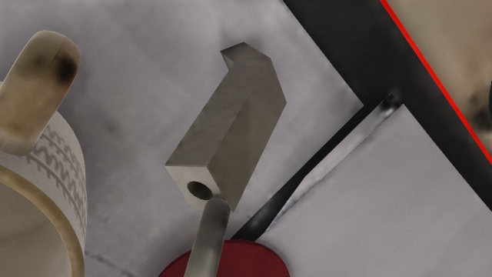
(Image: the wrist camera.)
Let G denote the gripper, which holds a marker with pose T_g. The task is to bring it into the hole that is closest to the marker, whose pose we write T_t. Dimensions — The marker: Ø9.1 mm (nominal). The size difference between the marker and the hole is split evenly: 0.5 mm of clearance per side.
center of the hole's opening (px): (199, 190)
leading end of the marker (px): (218, 207)
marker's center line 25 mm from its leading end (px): (202, 266)
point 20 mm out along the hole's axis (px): (172, 238)
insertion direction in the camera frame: [0.36, -0.67, 0.65]
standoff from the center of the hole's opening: 3 mm
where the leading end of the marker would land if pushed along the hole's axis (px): (221, 201)
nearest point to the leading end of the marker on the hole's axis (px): (196, 196)
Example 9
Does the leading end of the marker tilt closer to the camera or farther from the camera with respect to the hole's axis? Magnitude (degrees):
farther, 15°
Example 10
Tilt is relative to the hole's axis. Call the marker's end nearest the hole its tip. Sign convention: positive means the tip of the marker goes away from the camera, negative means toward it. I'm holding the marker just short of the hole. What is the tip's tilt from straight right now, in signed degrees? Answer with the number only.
15
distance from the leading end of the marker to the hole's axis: 8 mm
